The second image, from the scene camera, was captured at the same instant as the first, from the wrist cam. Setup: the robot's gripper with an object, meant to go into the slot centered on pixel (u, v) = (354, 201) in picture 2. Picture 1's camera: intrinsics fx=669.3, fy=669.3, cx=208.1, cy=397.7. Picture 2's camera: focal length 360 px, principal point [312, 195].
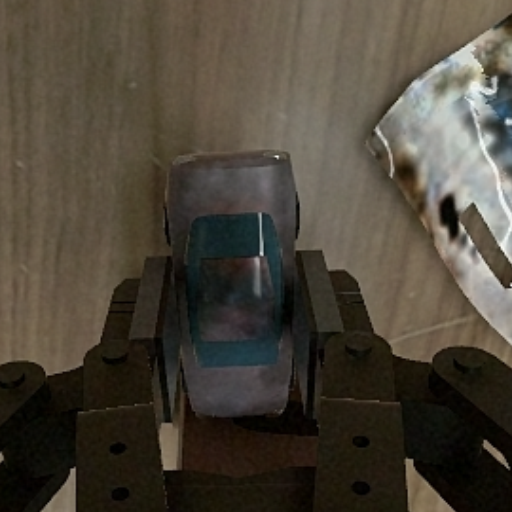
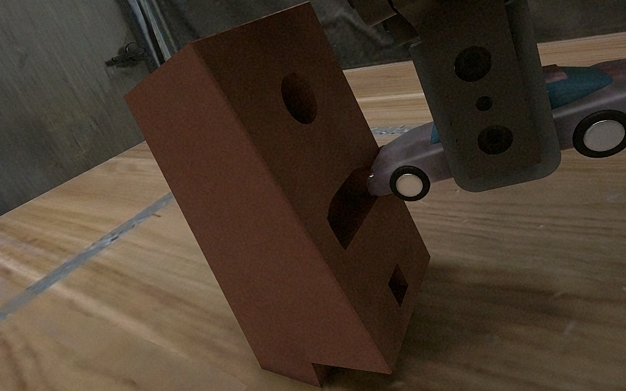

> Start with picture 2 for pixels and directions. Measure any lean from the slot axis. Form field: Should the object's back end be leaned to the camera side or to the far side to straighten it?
The back end should be leaned 9° to the camera side.

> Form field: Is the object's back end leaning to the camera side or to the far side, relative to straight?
The back end leans 9° to the far side.

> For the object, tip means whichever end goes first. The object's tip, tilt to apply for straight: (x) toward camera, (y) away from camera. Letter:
y

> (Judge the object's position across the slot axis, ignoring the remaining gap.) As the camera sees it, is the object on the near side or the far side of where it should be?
the far side

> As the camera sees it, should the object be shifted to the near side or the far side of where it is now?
the near side

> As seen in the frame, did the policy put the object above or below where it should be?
Above

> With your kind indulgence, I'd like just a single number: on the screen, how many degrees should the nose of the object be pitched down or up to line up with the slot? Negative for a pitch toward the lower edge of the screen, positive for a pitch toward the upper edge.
+2°
